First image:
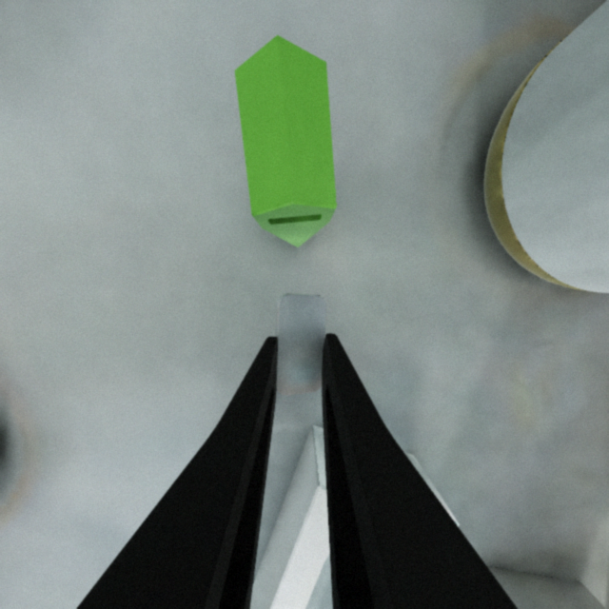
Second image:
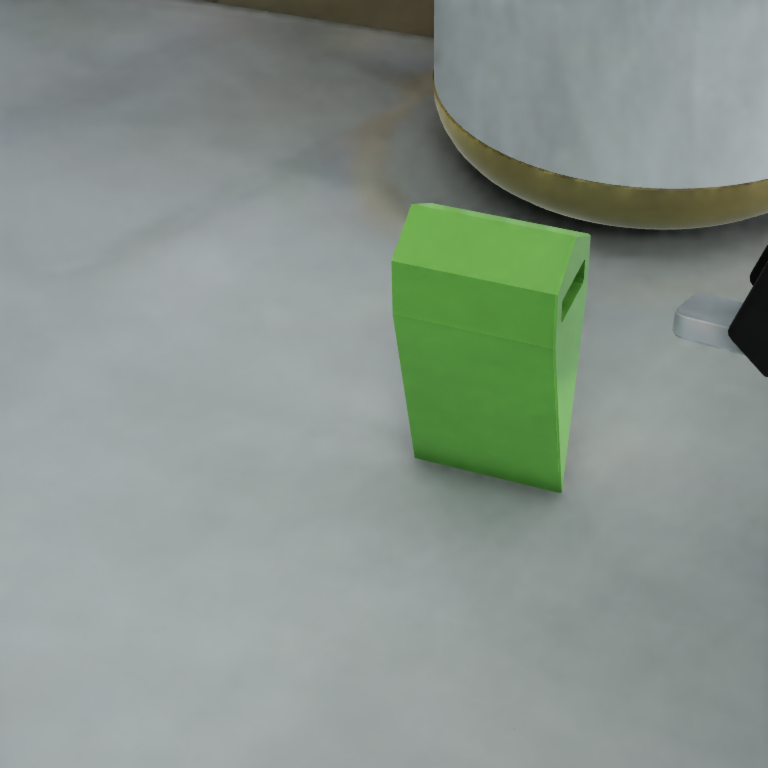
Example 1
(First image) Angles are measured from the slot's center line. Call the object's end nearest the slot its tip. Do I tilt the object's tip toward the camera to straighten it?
Yes.
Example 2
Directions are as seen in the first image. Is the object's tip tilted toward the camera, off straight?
No.
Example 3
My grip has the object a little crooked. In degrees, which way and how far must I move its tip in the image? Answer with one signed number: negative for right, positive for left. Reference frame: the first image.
8°
